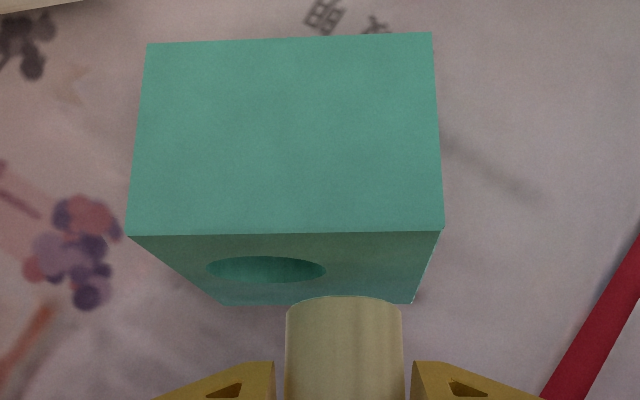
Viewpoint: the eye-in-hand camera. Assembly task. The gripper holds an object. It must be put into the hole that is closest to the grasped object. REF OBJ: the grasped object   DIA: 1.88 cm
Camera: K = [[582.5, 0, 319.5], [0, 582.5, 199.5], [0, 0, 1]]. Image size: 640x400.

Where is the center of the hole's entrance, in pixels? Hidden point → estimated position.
[266, 270]
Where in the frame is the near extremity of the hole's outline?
[262, 255]
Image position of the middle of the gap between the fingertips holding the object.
[343, 378]
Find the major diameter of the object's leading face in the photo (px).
115
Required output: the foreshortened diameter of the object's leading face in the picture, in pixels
32
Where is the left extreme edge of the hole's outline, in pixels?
[205, 270]
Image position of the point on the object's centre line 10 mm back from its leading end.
[344, 373]
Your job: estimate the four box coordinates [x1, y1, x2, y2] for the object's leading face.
[286, 294, 400, 326]
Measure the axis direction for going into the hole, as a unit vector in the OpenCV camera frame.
[0.00, -0.94, 0.34]
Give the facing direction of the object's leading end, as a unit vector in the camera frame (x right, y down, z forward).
[0.01, -0.89, 0.45]
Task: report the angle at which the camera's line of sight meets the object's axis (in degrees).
74
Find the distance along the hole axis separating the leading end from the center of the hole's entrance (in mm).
6.3
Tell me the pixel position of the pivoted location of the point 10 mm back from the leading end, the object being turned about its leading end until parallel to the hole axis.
[344, 374]
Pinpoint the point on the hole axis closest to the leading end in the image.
[264, 309]
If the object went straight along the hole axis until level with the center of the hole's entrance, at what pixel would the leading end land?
[343, 274]
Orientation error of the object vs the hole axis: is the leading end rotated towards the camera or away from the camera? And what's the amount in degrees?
7° away
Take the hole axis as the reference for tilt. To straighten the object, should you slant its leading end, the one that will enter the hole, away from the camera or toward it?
toward
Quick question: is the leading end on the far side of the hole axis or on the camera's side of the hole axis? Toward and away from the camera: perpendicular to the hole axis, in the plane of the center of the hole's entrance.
far side
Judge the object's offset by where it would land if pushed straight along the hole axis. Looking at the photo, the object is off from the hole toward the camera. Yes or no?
No
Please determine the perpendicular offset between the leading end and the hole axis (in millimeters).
13.0
